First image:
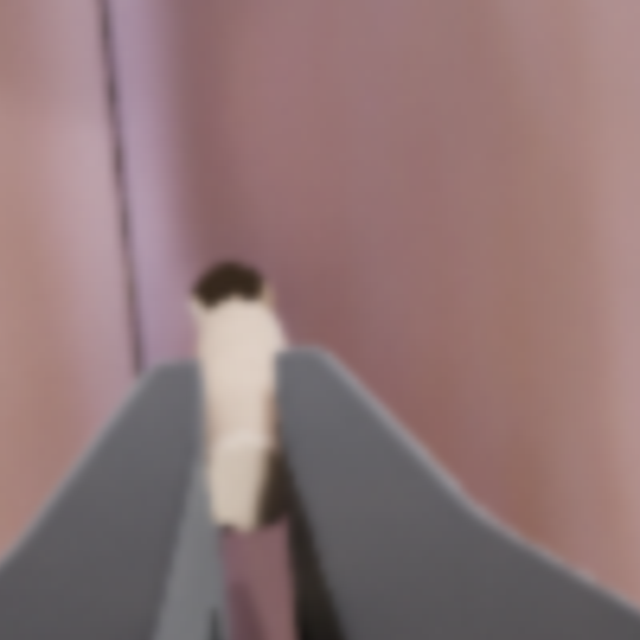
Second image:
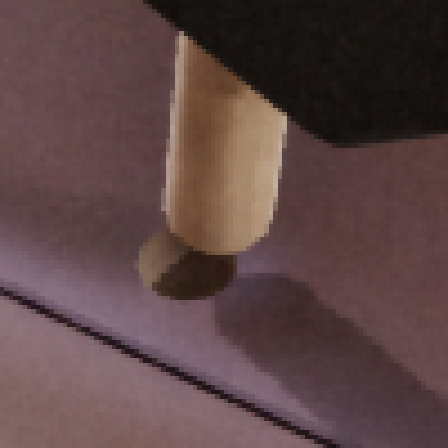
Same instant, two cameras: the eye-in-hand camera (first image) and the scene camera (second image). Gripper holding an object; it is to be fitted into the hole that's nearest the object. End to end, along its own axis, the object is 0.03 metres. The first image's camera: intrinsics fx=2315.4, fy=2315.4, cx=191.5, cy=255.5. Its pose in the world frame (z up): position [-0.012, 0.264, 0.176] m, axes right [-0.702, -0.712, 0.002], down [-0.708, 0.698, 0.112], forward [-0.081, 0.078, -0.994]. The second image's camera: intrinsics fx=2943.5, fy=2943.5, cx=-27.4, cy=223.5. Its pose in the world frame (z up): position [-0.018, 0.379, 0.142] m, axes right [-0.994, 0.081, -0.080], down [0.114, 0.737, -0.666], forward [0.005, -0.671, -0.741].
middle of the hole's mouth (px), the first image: [231, 302]
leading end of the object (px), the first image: [239, 337]
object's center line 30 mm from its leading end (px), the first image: [246, 486]
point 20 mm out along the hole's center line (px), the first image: [237, 348]
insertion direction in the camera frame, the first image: [0.00, -0.11, 0.99]
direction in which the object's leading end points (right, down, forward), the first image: [0.01, -0.23, 0.97]
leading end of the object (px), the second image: [217, 218]
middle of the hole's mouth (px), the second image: [187, 262]
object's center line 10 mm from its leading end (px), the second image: [231, 96]
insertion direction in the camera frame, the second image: [0.08, 0.67, 0.74]
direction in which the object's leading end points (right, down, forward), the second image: [0.00, 0.61, 0.80]
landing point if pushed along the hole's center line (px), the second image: [219, 271]
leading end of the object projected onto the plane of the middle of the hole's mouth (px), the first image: [238, 328]
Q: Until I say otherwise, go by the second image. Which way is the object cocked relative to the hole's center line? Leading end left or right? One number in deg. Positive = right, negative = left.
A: -4.8
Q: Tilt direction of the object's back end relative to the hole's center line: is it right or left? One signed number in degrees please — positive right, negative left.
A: 4.8
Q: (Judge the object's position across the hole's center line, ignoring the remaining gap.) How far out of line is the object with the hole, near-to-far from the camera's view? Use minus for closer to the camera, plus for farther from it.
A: -1 mm
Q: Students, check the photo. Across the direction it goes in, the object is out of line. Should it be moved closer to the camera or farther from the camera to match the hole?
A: Farther
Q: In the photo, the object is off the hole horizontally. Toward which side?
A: The right side
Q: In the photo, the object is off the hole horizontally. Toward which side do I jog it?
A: The left side
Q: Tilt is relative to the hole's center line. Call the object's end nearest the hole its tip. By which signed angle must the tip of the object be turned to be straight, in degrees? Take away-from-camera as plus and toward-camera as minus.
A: -4.5°
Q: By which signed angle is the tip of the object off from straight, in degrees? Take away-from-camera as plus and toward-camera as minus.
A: +4.5°
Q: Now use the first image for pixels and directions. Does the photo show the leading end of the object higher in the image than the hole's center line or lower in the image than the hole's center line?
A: lower
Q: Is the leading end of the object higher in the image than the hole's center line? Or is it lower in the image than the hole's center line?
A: lower
